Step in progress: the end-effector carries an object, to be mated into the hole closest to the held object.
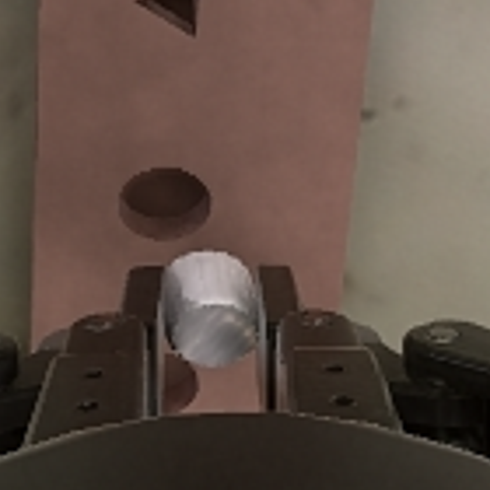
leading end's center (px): (205, 287)
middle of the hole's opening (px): (164, 204)
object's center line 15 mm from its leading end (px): (212, 331)
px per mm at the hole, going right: 4.6
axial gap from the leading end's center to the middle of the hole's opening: 18.1 mm
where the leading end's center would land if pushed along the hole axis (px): (198, 239)
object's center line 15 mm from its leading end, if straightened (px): (212, 334)
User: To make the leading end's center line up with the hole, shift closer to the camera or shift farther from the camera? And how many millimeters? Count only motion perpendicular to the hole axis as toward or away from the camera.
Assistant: closer, 9.5 mm
